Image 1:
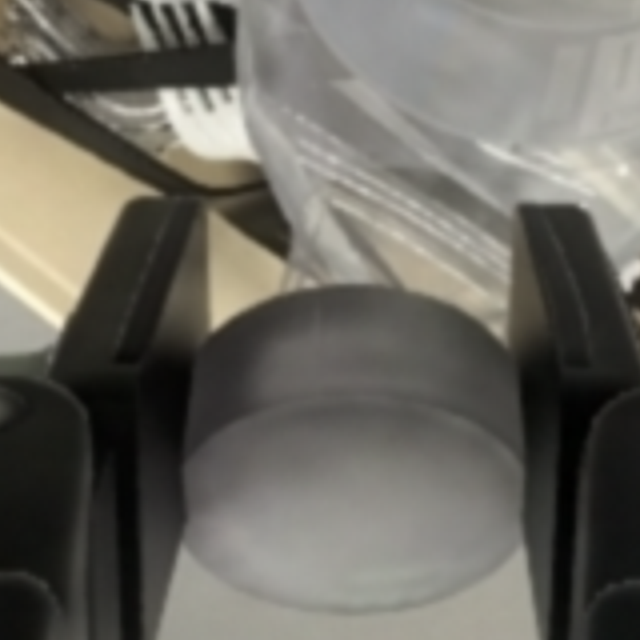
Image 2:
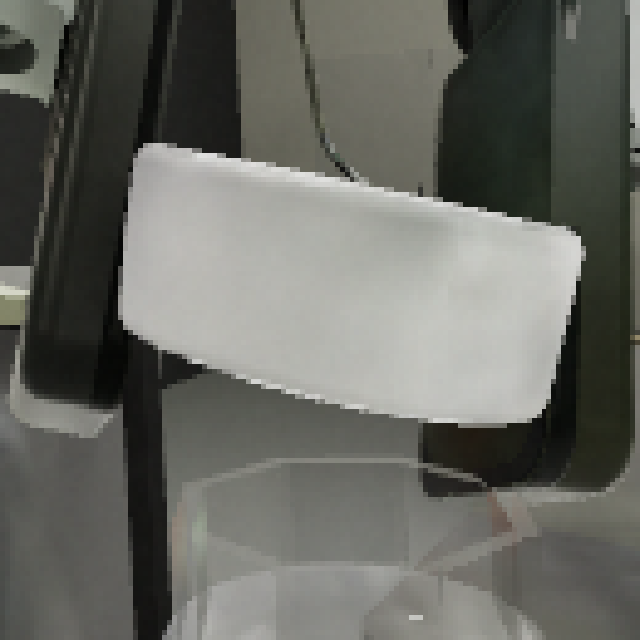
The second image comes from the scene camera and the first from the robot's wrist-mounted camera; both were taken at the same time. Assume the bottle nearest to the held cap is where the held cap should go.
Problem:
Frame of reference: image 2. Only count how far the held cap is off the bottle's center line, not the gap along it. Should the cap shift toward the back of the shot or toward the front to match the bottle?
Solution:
Toward the front

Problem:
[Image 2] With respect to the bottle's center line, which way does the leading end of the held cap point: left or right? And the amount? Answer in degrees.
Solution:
left, 15°

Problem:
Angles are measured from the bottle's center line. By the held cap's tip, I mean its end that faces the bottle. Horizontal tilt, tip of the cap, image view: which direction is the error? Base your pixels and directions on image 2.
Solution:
Left

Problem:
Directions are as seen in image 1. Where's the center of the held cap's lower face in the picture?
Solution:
(353, 397)

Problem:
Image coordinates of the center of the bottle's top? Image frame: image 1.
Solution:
(392, 333)

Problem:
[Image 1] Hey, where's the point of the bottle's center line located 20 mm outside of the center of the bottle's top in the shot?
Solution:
(334, 510)

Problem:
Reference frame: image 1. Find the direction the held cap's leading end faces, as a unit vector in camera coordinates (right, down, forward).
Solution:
[-0.01, -0.62, 0.79]

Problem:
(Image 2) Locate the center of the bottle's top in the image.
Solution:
(343, 506)

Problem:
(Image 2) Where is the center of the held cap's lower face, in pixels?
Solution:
(314, 357)

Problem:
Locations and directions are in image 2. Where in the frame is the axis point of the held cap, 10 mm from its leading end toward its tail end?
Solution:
(346, 213)

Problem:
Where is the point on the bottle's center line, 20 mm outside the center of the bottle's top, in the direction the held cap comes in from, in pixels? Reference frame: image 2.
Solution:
(330, 207)

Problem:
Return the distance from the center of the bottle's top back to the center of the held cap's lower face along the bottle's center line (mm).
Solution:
9.8 mm

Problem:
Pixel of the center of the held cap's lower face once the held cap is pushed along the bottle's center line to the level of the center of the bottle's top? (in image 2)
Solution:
(320, 498)

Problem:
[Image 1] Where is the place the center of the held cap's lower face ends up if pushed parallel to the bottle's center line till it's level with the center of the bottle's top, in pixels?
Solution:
(380, 317)
